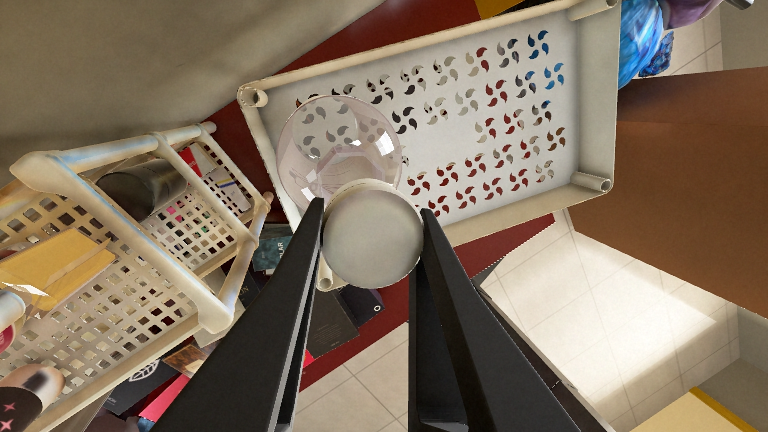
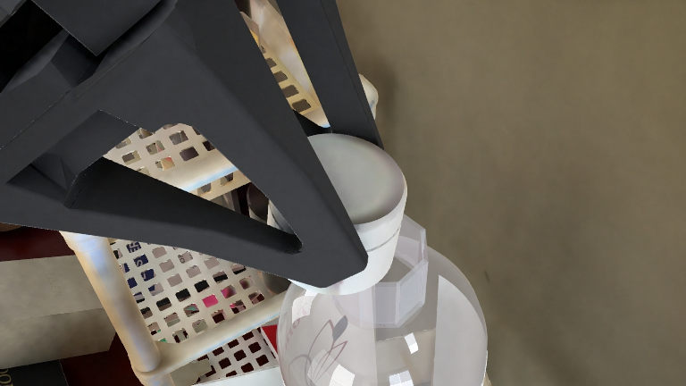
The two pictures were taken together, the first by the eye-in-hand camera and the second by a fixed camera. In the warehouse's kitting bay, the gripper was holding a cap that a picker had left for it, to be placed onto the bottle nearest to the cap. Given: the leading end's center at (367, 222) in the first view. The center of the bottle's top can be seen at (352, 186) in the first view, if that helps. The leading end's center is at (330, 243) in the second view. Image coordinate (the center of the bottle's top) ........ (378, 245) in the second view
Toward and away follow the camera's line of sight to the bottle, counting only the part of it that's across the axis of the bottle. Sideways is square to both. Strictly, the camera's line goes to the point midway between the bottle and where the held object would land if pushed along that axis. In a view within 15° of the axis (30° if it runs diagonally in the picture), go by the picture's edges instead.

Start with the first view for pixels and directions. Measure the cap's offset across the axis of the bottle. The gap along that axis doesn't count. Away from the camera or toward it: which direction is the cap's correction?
Toward the camera.

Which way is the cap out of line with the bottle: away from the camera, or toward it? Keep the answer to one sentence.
It is out of line away from the camera.

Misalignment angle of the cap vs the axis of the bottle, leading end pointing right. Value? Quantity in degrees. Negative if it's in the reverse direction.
1

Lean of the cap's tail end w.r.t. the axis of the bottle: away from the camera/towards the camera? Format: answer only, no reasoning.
towards

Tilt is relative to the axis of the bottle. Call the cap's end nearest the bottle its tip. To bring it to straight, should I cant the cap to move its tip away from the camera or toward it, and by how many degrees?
Tip toward the camera, 11°
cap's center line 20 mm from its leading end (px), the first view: (372, 234)
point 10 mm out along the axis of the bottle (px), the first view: (356, 193)
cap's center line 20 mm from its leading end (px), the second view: (341, 187)
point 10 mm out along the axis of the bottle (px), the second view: (378, 222)
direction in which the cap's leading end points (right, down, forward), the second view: [-0.14, 0.70, 0.70]
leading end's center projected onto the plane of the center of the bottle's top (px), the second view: (331, 258)
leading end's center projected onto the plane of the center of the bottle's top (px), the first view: (364, 216)
